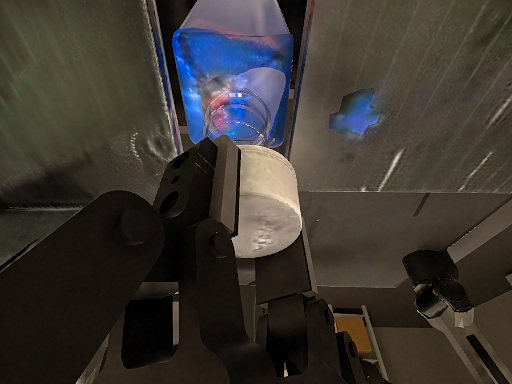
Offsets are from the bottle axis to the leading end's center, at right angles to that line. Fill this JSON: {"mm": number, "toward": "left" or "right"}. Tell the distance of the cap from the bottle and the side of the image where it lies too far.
{"mm": 5, "toward": "right"}
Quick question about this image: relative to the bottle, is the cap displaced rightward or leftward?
It's displaced rightward.
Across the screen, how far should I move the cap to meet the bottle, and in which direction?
5 mm to the left
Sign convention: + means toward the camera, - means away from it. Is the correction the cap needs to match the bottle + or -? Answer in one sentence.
The correction is -.
